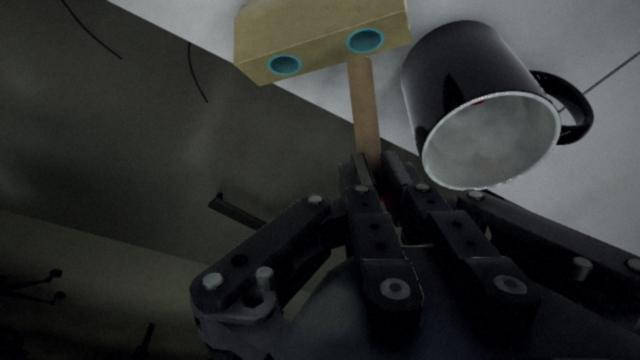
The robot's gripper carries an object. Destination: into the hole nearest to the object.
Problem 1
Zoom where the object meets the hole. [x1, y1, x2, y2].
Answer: [260, 0, 420, 160]
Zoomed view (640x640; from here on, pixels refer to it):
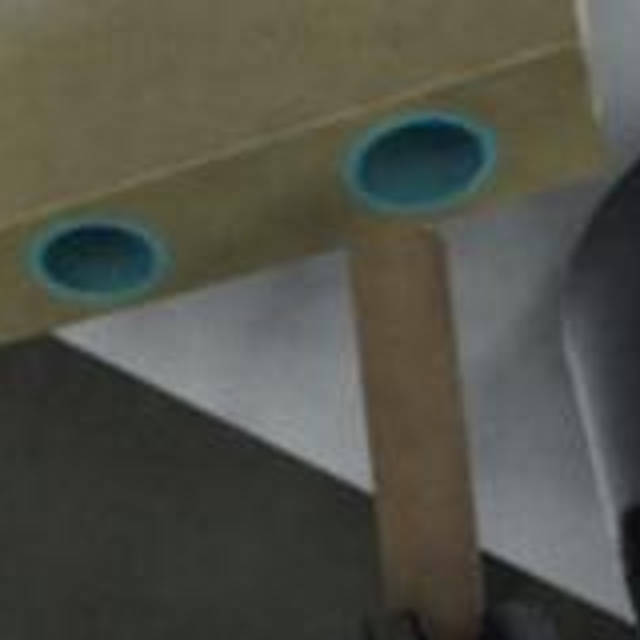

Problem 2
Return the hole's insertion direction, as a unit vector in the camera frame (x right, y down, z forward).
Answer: [-0.05, -0.97, 0.25]

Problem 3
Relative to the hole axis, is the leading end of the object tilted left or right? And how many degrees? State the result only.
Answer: left, 1.0 degrees

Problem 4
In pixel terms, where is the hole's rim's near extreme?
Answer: [416, 122]

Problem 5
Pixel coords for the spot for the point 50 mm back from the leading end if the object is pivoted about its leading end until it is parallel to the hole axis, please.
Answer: [427, 578]

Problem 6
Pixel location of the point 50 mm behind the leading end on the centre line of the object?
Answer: [431, 558]

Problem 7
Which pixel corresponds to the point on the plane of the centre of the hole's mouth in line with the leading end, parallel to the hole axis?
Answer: [389, 169]

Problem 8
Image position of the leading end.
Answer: [397, 260]

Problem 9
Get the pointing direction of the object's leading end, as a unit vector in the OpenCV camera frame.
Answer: [-0.04, -0.92, 0.38]

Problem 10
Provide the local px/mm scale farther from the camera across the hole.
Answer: 4.3

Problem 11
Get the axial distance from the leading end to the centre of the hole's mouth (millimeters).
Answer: 15.5 mm

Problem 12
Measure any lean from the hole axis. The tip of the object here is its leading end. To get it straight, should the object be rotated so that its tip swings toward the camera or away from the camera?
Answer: Toward the camera

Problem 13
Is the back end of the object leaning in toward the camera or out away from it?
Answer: toward

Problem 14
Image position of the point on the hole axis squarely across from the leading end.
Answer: [429, 255]

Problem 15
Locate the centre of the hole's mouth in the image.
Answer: [420, 164]
